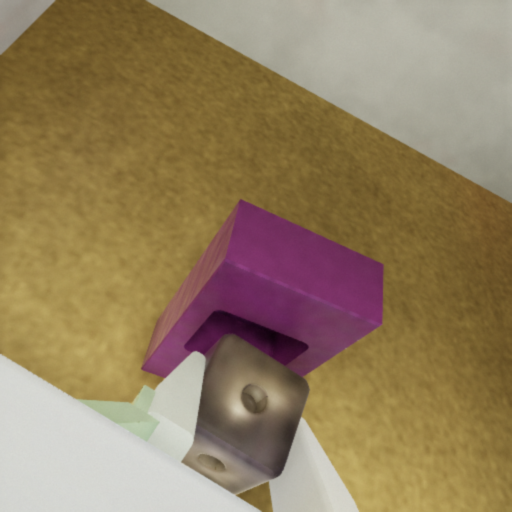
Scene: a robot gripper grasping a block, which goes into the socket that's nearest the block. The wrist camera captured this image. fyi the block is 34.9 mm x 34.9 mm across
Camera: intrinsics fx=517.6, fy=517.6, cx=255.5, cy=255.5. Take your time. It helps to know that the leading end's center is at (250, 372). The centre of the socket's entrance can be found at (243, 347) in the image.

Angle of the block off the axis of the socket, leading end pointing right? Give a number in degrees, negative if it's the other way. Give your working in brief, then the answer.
Leading end at (250, 372)
30 mm back along its center line: (217, 448)
If it were straight, that would be at (234, 457)
The difference has a component of 18.3 px left
At about 3.14 px/mm, that's 18.3 / 3.14 = 5.8 mm
Its back end leans asin(5.8 / 30) = 11° that way, so its leading end points right
Answer: 11
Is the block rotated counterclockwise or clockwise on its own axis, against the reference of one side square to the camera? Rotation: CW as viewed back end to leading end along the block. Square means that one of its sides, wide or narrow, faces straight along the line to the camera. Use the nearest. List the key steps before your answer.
Across its leading end, its midline runs from (210, 347) to (289, 396)
Square to the camera, that would run from (207, 352) to (294, 391)
So it's rolled about 15° clockwise
Answer: clockwise
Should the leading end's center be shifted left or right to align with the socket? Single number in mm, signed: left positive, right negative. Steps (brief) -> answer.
Leading end at (250, 372), socket at (243, 347)
Gap along the axis ≈ 9.1 mm
Pushed straight in, it lands at (254, 349)
Its miss has a component of 11.3 px right
Scale that way ≈ 2.73 px/mm
Offset = 11.3 / 2.73 = 4.1 mm
Answer: 4.1
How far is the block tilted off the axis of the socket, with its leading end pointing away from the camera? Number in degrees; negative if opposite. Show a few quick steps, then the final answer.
If it were straight, the block would be seen about 65° from end-on
It's seen about 60° from end-on
Its back end leans 65 - 60 = 5° towards the camera, so its leading end points away from the camera
Answer: 5
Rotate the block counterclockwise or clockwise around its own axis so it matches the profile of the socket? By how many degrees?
counterclockwise, 1°
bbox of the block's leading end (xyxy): [193, 327, 314, 410]
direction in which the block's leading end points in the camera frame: [0.34, -0.66, 0.67]
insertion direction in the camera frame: [0.17, -0.78, 0.61]
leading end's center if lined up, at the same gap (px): (239, 369)
